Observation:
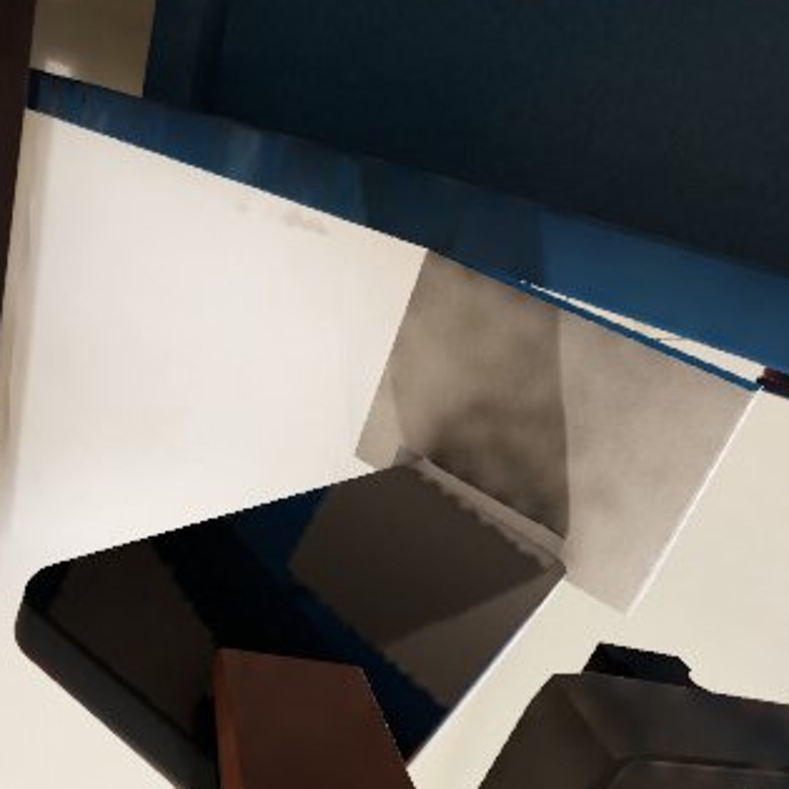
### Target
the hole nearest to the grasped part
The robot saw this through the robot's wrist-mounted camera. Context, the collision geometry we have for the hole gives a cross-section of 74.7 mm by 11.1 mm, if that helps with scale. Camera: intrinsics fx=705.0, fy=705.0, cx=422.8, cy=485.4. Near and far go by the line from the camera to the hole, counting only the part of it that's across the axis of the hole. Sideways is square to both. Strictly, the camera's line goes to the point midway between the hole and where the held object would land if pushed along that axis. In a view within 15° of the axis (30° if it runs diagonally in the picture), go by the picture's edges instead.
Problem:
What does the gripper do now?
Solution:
Swing the grasped part's back end 4 deg away from the camera, pivoting on its leading end. Twist it 3 deg counterclockwise, as seen from its back end. Move the grasped part 9 mm up in the image. Then push it straight in.
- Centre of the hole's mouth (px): [473, 500]
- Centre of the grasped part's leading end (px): [481, 522]
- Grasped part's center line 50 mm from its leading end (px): [429, 553]
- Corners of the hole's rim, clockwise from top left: [399, 443], [566, 537], [553, 562], [390, 468]
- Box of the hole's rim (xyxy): [390, 443, 566, 562]
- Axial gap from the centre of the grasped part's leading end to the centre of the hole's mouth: 2 mm
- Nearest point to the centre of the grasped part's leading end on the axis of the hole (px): [470, 502]
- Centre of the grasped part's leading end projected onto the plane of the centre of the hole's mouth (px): [484, 520]
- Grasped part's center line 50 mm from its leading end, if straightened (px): [418, 556]
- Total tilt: 5 deg
